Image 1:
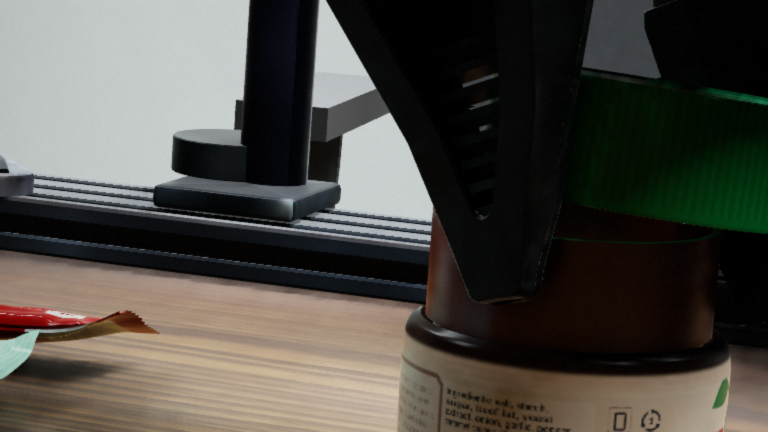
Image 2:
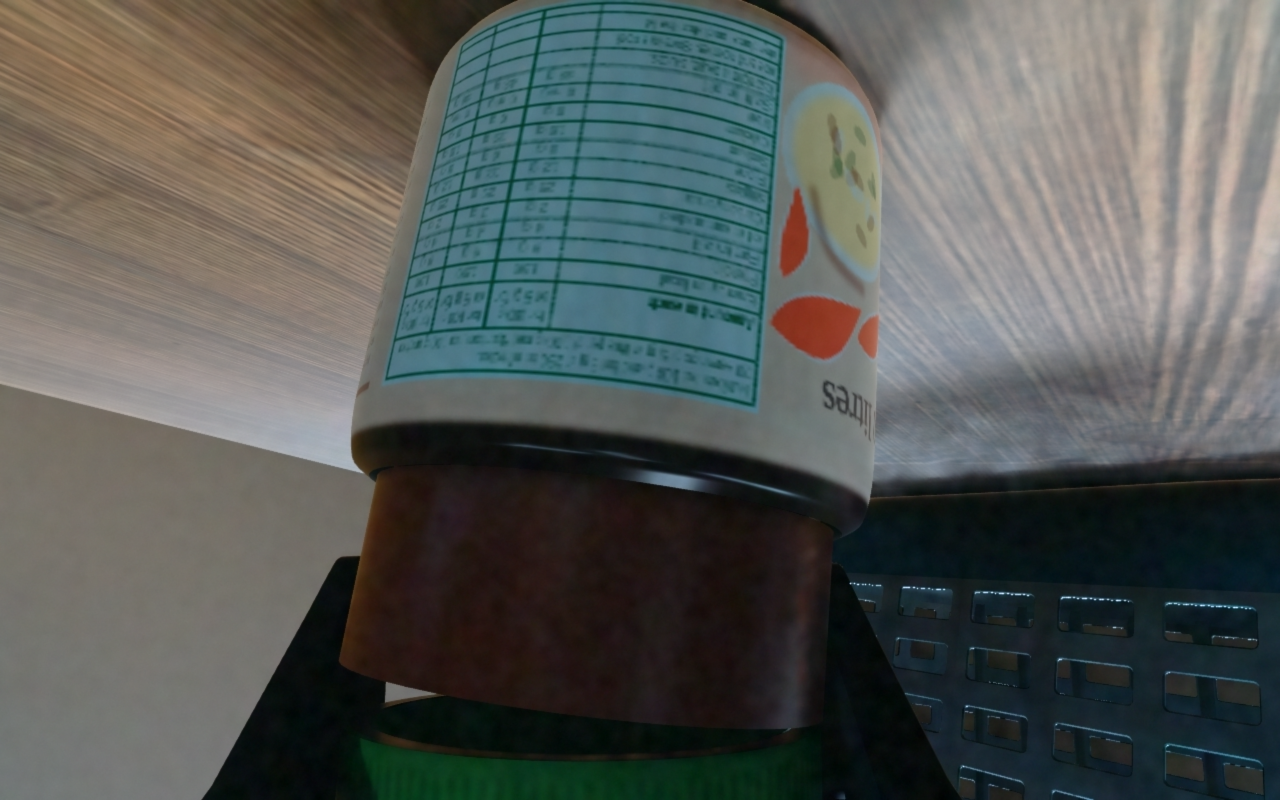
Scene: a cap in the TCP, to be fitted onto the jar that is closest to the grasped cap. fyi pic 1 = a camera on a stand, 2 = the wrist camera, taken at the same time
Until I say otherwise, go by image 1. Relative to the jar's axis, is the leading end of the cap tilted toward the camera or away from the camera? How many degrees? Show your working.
If it were straight, the cap would be seen about 82° from end-on
It's seen about 86° from end-on
Its back end leans 86 - 82 = 4° away from the camera, so its leading end points toward the camera
Final answer: 4 deg toward

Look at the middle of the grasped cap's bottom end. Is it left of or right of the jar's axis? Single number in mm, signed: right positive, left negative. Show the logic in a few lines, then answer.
Leading end at (643, 203), jar at (576, 218)
Gap along the axis ≈ 5.9 mm
Pushed straight on, it lands at (641, 233)
Its miss has a component of 65.5 px right
Scale that way ≈ 4.99 px/mm
Offset = 65.5 / 4.99 = 13.1 mm
Final answer: 13.1

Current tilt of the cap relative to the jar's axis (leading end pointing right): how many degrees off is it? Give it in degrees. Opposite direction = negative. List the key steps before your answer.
Leading end at (643, 203)
20 mm back along its center line: (661, 104)
If it were straight, that would be at (652, 103)
The difference has a component of 9.0 px right
At about 5.11 px/mm, that's 9.0 / 5.11 = 1.8 mm
Its back end leans asin(1.8 / 20) = 5° that way, so its leading end points left
Final answer: -5

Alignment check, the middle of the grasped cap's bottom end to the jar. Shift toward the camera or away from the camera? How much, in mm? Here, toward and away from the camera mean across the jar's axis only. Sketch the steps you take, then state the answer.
Image 1: leading end at (643, 203), jar at (576, 218)
Image 2: leading end at (585, 712), jar at (583, 682)
Let g be the gap along the axis, d the offset away from image 1's camera, and s the offset to the right in image 1
s ≈ 13.1 mm
In image 1 it looks 3.8 mm out along the axis: 0.99 g + 0.15 d = 3.8
In image 2 it looks 0.8 mm across the axis (right is positive): 0.66 d + 0.75 s = 0.8
Solving: g = 5.9 mm, d = -13.7 mm
Final answer: 13.7 mm away
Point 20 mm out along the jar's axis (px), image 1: (584, 120)
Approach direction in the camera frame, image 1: [-0.07, 0.99, 0.15]
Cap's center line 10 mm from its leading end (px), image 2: (583, 786)
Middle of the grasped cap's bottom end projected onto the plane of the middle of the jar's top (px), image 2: (591, 670)
